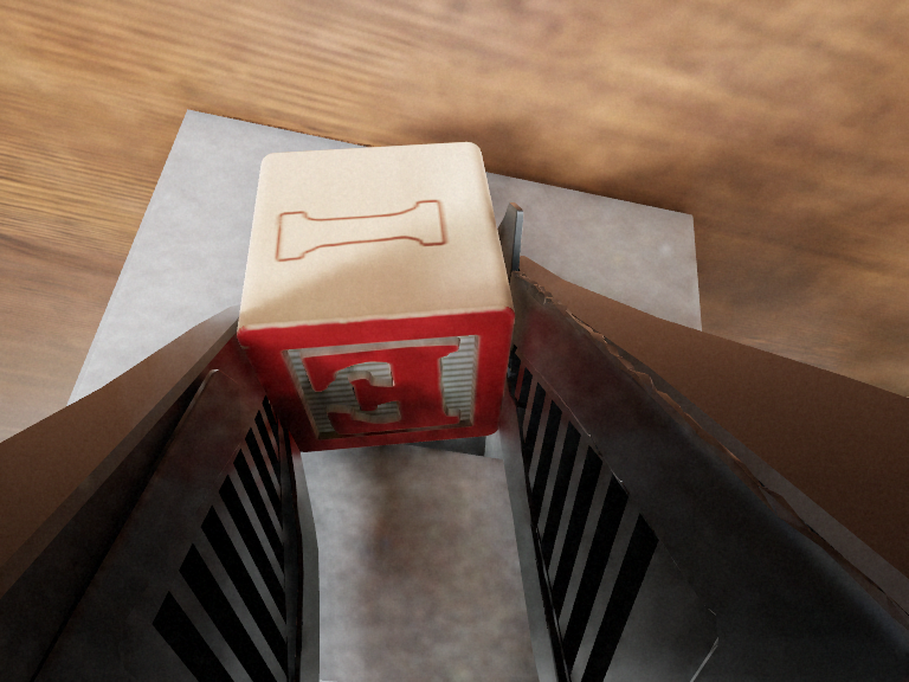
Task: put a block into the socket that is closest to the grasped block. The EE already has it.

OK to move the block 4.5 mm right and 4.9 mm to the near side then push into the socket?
Not yet. That move goes the wrong way. Tilt the block's rear end 12° right and 10° to the near side, pivoting on its leading end. Turn it 11° clockwise, as seen from its rear end. Shift the block 4.5 mm right and 4.9 mm to the far side. Then guide it straight in.

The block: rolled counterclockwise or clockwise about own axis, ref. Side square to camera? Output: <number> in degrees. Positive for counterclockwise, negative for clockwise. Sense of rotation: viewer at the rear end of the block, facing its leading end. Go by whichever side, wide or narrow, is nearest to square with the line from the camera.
-4
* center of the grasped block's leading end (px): [392, 361]
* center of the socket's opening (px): [422, 356]
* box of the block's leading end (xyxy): [293, 284, 498, 454]
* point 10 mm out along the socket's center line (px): [430, 332]
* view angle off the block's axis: 35°
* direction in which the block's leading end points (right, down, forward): [-0.01, 0.59, 0.81]
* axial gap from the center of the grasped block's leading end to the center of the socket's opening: 6.3 mm
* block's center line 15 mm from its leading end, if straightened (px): [401, 320]
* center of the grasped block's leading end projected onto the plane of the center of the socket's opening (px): [390, 374]
